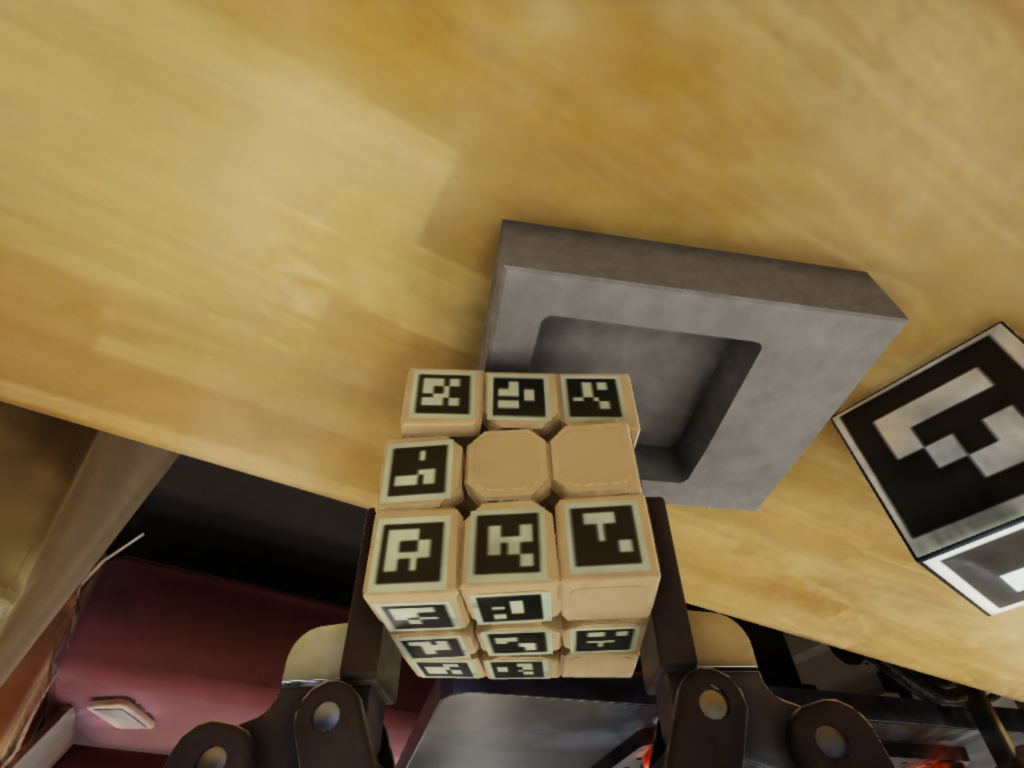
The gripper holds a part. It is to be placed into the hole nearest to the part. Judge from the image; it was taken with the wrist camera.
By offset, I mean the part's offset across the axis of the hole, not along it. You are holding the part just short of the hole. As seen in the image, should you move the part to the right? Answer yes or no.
Yes
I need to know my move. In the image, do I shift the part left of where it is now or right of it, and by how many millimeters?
Right of it, 31 mm
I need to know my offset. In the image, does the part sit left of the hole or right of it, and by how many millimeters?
Left of it, 31 mm
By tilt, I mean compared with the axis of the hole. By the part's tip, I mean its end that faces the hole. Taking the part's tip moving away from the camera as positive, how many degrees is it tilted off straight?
-4°
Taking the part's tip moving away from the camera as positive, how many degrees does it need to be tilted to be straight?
4°
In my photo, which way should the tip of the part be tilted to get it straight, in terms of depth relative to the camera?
Away from the camera
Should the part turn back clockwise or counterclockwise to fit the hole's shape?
clockwise
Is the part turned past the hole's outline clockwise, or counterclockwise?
counterclockwise
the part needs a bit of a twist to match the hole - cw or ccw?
cw
